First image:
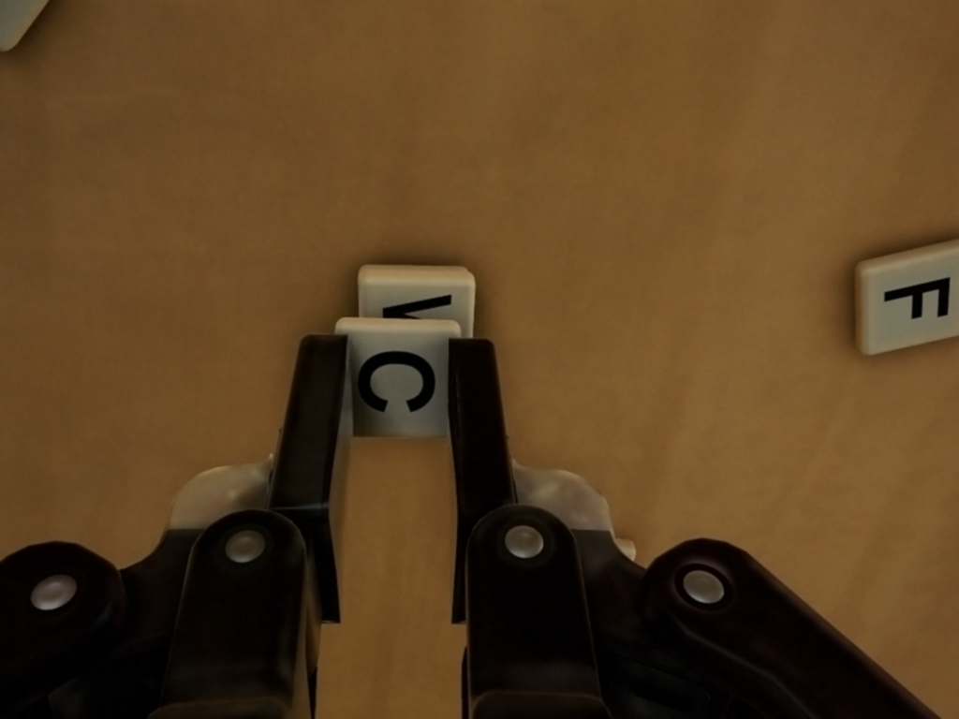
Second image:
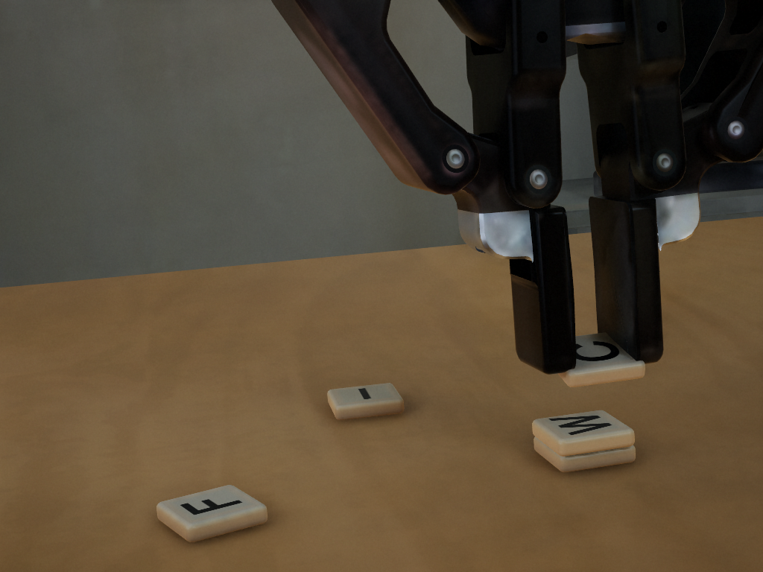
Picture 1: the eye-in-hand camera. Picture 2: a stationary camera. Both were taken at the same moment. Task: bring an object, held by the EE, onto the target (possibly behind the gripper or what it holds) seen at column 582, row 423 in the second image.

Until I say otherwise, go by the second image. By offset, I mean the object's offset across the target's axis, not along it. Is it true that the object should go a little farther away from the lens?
No

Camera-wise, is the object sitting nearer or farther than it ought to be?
farther

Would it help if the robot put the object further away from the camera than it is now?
No

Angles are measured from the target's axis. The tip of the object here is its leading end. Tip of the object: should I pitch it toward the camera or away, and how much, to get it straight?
Toward, 11.2°

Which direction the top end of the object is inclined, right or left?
It is inclined to the right.

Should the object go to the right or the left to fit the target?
It should go to the left.

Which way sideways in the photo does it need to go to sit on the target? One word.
left
